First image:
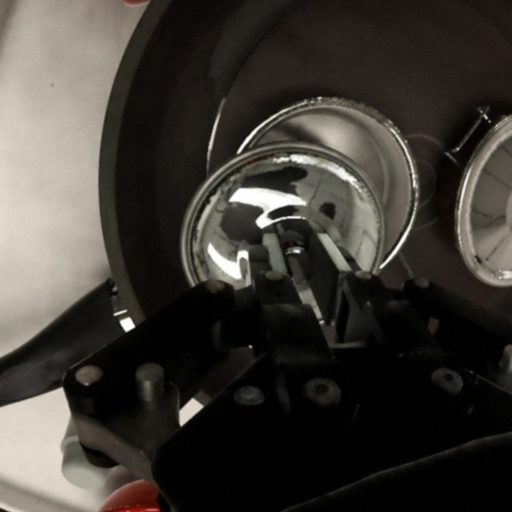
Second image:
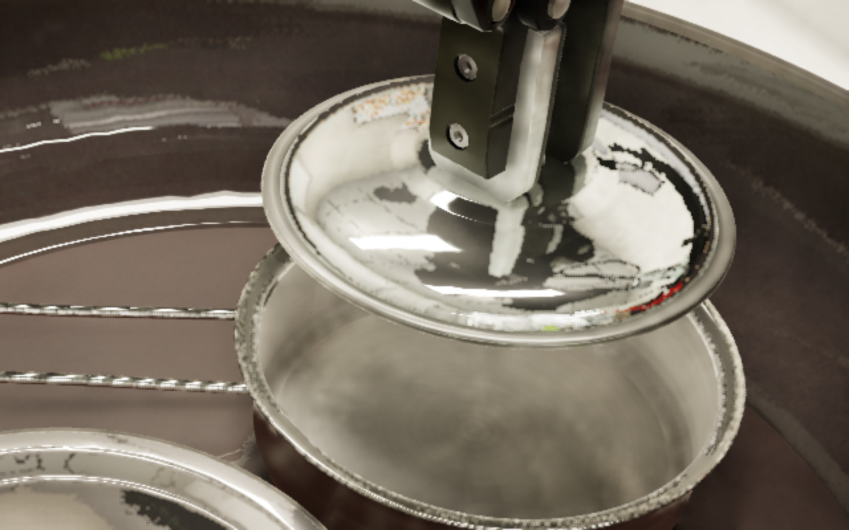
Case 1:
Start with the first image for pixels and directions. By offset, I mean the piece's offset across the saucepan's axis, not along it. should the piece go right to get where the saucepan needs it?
yes

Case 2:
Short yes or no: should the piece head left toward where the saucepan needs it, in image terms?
No

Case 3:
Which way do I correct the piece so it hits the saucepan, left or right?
right

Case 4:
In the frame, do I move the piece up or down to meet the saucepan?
up

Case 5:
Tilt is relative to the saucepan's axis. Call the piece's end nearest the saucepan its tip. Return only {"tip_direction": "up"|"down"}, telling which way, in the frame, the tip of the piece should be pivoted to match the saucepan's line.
{"tip_direction": "down"}
